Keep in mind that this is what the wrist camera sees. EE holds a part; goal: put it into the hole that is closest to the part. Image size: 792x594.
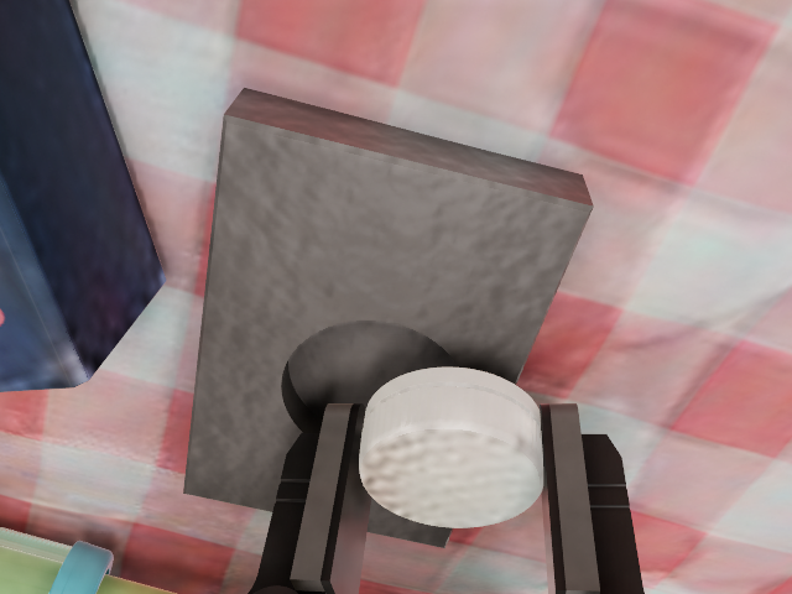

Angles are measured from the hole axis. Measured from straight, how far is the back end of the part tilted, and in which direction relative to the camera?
10°, away from the camera
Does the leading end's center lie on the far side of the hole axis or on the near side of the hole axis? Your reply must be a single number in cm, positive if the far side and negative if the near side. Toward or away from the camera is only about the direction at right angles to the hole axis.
-0.3
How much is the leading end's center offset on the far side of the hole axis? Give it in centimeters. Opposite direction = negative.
-0.3
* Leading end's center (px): (453, 425)
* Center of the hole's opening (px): (373, 396)
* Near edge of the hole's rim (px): (375, 320)
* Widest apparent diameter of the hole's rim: 185 px
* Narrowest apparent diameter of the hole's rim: 140 px
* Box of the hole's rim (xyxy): [281, 320, 466, 461]
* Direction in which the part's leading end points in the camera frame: [0.09, -0.68, 0.72]
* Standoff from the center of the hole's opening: 1.0 cm
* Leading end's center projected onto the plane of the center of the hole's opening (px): (453, 391)
